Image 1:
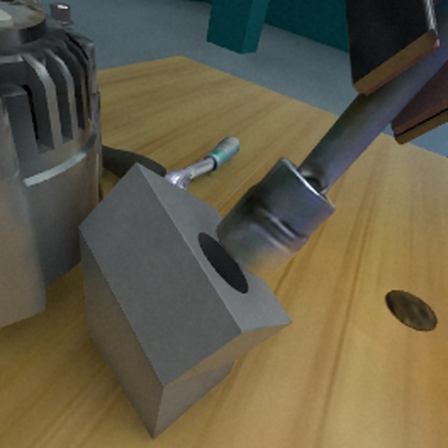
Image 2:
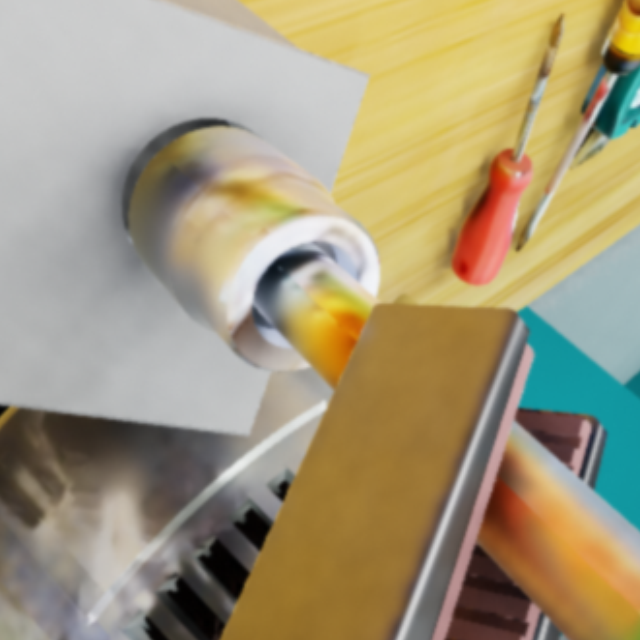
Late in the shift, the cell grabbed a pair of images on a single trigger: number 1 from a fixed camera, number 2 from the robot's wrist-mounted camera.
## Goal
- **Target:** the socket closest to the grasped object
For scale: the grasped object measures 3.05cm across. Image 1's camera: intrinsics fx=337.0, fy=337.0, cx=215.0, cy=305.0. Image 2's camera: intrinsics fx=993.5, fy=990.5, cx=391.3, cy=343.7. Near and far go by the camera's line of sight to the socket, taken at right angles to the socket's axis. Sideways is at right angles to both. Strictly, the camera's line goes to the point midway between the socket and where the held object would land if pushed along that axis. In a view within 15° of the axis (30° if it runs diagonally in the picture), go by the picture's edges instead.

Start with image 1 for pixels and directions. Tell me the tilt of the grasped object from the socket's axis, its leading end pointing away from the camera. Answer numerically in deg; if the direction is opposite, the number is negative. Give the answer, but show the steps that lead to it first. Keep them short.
If it were straight, the grasped object would be seen about 78° from end-on
It's seen about 71° from end-on
Its tail end leans 78 - 71 = 7° toward the camera, so its leading end points away from the camera
Final answer: 7
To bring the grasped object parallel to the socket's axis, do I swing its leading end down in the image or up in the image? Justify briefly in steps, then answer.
Leading end at (244, 251)
50 mm back along its center line: (341, 149)
If it were straight, that would be at (351, 164)
The difference has a component of 17.8 px up in the image
At about 2.89 px/mm, that's 17.8 / 2.89 = 6.2 mm
Its tail end leans asin(6.2 / 50) = 7° that way, so its leading end points down in the image
Final answer: Up
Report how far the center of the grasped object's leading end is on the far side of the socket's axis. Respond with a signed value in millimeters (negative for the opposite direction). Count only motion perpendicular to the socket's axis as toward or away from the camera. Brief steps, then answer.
Image 1: leading end at (244, 251), socket at (224, 262)
Image 2: leading end at (210, 208), socket at (207, 203)
Let g be the gap along the axis, d the offset away from image 1's camera, and s the offset downward in image 1
s ≈ 1.7 mm
In image 1 it looks 9.1 mm out along the axis: 0.96 g + 0.27 d = 9.1
In image 2 it looks 1.0 mm out along the axis: 0.38 g - 0.63 d - 0.68 s = 1.0
Solving: g = 8.9 mm, d = 2.0 mm
Final answer: 2.0
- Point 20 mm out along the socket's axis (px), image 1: (262, 231)
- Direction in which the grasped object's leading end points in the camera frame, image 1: [-0.62, 0.62, 0.48]
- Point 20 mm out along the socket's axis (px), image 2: (241, 234)
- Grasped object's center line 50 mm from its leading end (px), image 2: (352, 338)
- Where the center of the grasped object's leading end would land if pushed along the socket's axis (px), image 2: (196, 195)
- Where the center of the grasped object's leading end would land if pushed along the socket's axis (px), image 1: (227, 265)
